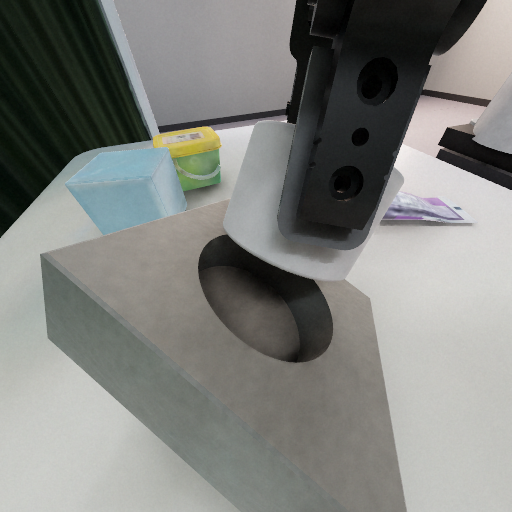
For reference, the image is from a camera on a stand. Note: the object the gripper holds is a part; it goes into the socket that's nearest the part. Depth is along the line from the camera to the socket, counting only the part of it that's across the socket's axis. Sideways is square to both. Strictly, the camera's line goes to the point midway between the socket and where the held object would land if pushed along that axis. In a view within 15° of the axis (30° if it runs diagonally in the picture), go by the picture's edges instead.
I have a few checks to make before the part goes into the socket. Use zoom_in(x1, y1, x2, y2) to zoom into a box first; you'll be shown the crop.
zoom_in(130, 170, 390, 430)
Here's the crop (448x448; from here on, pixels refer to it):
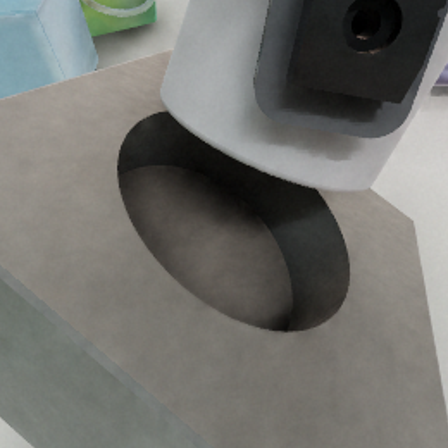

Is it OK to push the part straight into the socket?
Not yet. Tilt the part's tail end 13° right and 9° closer to the camera, pivoting on its leading end. Shift the part 0.0059 m right and 0.0129 m closer to the camera. Then push it straight in.

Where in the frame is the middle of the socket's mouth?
(244, 196)

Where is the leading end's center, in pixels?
(264, 131)

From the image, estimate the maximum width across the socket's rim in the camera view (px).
275 px

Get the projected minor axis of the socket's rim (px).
165 px

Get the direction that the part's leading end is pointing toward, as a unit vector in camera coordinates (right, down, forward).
[-0.36, 0.87, 0.35]

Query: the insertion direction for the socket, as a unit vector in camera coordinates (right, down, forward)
[-0.49, 0.69, 0.53]

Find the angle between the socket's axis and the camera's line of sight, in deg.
55°

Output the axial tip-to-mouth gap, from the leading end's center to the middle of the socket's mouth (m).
0.0099 m

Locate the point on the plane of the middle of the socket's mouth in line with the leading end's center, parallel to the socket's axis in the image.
(243, 158)

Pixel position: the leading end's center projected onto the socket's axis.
(268, 167)

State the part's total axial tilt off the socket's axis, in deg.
16°
